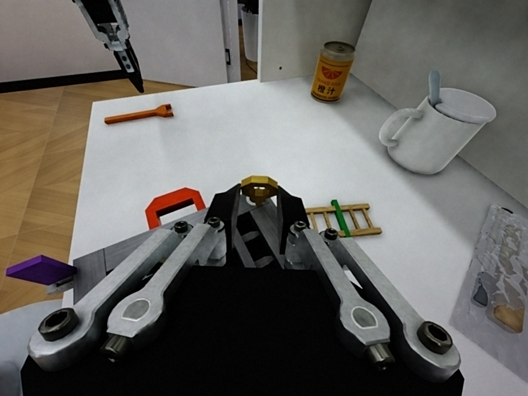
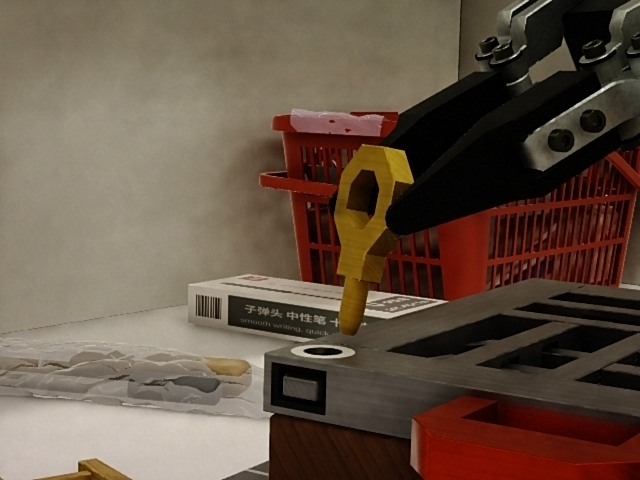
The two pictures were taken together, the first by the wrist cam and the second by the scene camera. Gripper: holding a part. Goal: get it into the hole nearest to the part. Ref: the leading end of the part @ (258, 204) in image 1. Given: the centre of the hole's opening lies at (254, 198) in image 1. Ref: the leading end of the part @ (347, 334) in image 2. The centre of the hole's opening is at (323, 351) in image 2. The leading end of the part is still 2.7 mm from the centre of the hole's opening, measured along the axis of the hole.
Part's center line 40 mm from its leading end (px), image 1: (259, 183)
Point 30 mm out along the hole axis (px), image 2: (326, 224)
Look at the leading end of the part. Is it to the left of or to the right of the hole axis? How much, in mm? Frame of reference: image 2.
Right, 6 mm
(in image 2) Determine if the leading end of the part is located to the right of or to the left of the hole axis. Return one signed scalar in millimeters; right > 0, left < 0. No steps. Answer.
6
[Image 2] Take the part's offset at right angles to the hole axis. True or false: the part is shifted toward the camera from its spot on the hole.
False
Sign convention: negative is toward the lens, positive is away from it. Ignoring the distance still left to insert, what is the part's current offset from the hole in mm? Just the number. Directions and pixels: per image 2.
8
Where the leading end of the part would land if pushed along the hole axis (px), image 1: (258, 206)
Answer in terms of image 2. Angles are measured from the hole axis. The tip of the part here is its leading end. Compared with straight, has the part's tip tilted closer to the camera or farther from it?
Closer to the camera.
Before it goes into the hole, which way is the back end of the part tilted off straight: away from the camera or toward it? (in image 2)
The back end is tilted 5° away from the camera.
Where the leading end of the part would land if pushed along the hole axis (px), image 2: (347, 345)
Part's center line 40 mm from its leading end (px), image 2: (379, 170)
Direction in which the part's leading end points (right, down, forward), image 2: [-0.19, 0.98, 0.04]
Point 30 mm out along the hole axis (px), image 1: (254, 176)
